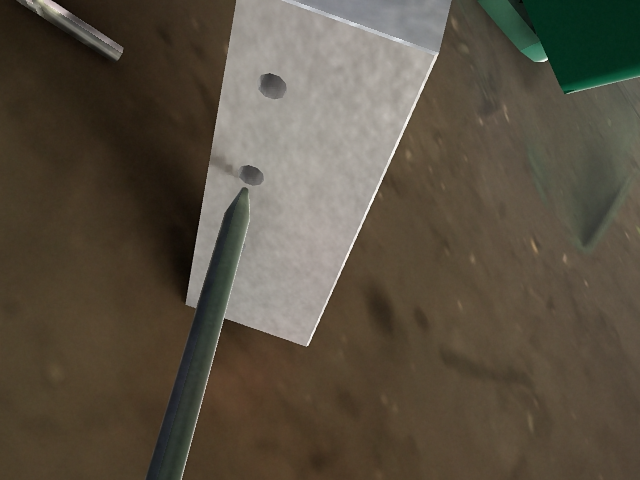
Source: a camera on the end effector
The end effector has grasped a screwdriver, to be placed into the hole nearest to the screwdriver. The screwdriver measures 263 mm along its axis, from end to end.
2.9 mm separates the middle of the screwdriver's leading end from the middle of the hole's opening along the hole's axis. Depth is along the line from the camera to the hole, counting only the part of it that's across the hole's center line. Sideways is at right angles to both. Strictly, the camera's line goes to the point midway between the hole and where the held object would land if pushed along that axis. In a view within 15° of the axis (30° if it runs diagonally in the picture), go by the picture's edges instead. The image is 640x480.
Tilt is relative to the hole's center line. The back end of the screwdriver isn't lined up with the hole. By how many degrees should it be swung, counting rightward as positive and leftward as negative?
-6°
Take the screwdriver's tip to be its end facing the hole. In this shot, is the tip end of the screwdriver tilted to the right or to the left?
It's tilted to the left.
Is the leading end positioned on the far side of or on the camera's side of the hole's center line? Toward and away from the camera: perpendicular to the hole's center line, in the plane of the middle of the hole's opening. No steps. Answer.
Far side
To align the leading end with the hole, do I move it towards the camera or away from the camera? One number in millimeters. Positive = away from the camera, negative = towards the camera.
-2.5
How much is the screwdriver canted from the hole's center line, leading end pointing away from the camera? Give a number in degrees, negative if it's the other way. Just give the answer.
+5
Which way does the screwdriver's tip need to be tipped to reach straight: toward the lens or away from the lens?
Toward the lens, by 5°.
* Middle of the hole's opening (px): (250, 175)
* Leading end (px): (244, 190)
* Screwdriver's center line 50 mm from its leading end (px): (195, 363)
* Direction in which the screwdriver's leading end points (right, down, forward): [0.12, -0.71, 0.69]
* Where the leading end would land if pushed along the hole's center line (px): (248, 181)
